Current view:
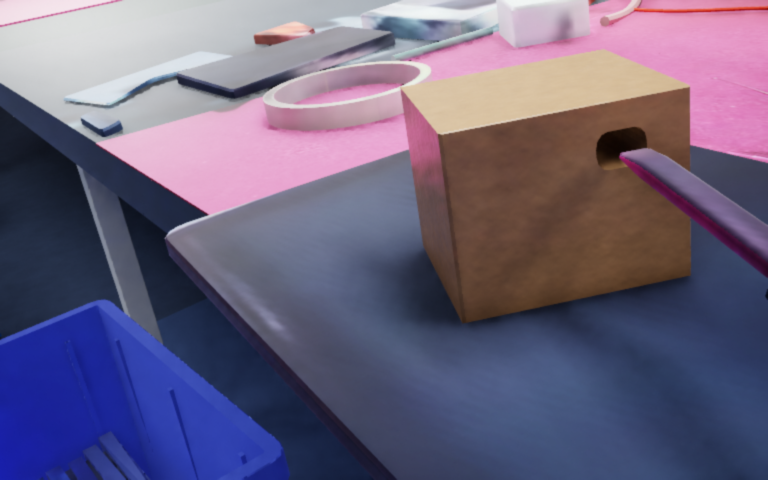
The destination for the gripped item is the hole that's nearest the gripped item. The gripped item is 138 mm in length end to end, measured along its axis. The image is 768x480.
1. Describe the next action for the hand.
It's lined up and straight, so guide it straight in.
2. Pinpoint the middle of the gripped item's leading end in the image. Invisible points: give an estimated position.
(632,152)
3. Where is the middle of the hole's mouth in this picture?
(621,148)
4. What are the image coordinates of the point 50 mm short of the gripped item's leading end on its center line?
(761,245)
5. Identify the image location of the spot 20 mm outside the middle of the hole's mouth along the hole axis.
(661,175)
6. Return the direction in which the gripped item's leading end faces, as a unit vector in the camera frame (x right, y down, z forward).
[-0.15, -0.40, 0.90]
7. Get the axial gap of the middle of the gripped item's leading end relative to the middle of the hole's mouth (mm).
8.3 mm
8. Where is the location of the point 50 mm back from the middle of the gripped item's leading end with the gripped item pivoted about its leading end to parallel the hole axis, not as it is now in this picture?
(762,237)
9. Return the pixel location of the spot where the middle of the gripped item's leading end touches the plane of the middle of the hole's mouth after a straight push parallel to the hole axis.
(617,142)
